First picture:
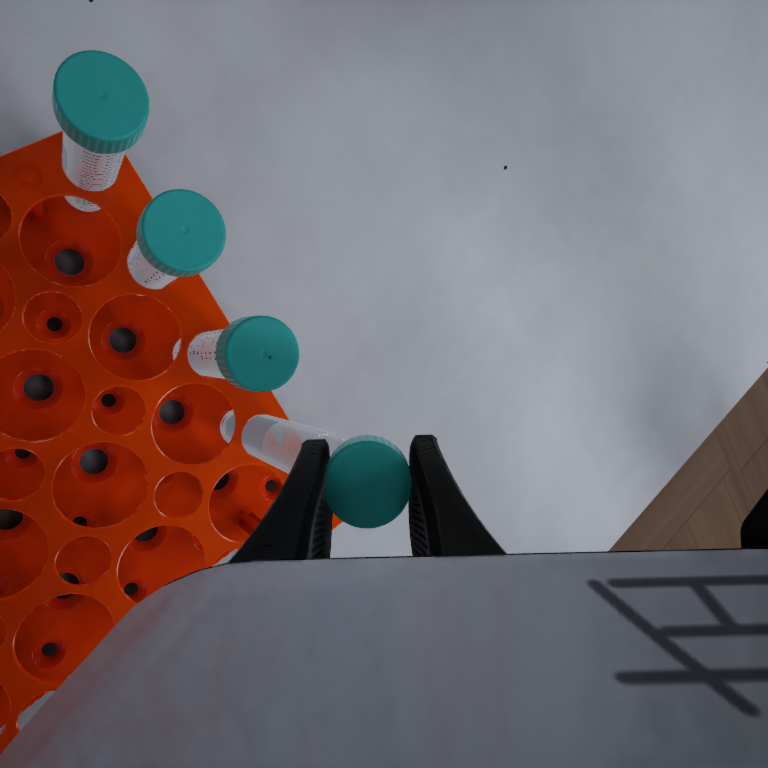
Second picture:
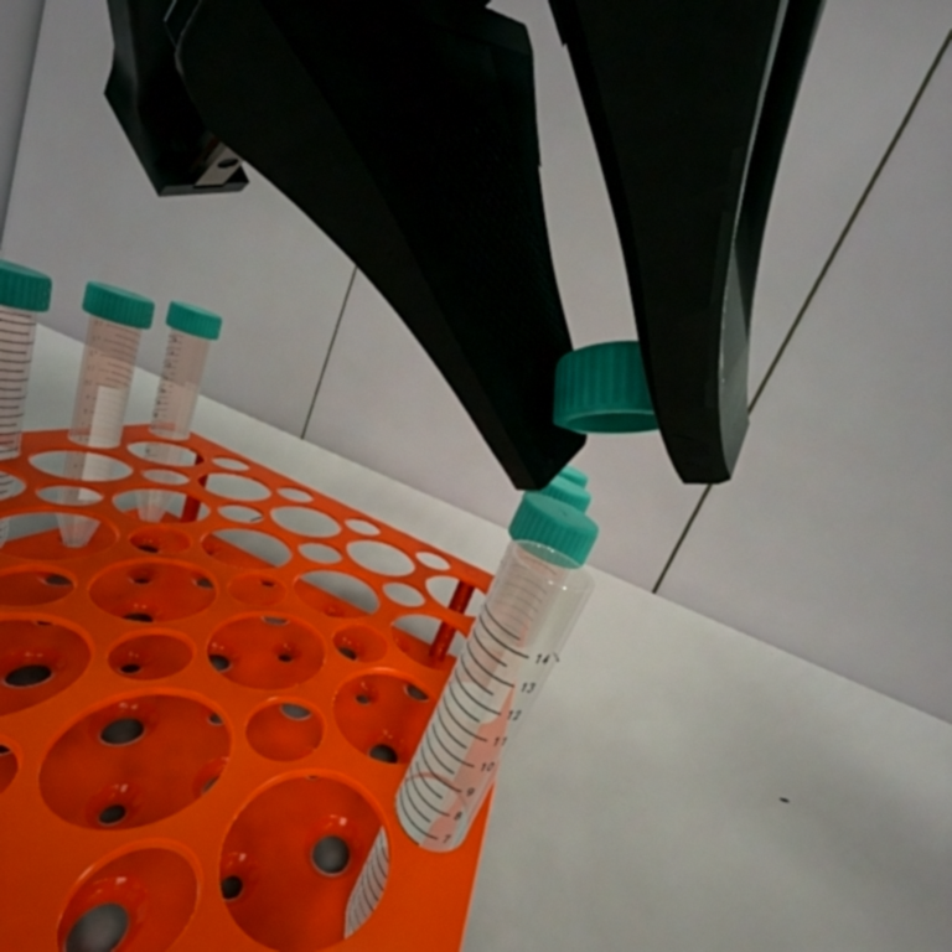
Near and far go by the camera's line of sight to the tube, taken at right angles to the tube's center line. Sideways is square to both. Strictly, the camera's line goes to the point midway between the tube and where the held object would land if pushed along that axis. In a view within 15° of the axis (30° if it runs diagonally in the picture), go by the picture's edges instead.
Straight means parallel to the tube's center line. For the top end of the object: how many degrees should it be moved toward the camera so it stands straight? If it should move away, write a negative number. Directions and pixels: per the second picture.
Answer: +13.6°

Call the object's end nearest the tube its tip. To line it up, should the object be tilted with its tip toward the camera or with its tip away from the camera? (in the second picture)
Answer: Tilt it 13.6° with its tip away from the camera.

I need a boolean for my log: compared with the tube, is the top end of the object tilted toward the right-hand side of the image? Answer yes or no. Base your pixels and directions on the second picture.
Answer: no

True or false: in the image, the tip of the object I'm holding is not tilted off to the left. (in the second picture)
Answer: True

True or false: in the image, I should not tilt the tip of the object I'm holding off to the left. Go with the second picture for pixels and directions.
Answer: False
